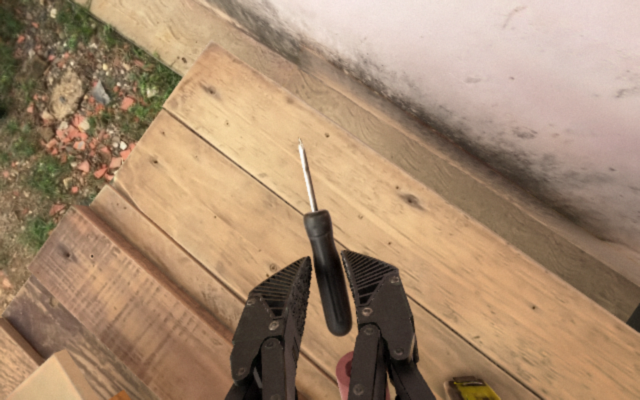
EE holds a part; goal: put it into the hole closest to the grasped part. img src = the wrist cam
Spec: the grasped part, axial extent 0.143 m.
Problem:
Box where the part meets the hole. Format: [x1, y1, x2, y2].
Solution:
[280, 200, 480, 400]
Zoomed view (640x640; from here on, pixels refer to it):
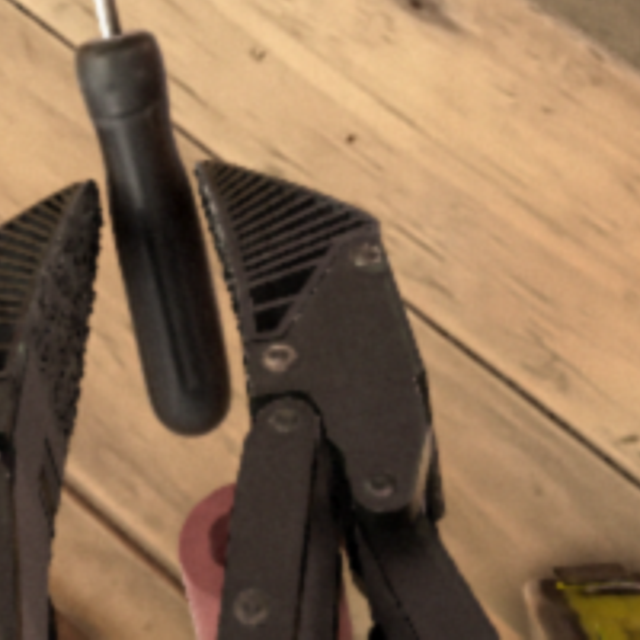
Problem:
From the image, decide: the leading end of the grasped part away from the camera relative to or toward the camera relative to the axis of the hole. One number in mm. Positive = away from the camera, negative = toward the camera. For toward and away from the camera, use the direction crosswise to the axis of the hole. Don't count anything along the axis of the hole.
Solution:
0.9
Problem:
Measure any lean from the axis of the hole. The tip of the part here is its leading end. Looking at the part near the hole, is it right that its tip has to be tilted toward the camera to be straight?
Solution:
No
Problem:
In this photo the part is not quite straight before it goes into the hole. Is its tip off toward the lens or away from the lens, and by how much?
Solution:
Toward the lens, 9°
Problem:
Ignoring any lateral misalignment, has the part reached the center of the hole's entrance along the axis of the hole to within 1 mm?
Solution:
No
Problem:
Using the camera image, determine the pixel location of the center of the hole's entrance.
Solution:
(254, 536)
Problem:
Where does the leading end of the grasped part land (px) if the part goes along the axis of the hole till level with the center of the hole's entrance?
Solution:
(223, 540)
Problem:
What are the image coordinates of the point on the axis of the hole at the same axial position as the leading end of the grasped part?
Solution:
(230, 425)
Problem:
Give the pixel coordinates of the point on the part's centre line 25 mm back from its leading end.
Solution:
(175, 323)
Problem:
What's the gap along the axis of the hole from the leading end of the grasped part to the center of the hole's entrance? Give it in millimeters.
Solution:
30.1 mm
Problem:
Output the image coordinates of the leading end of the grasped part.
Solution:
(198, 430)
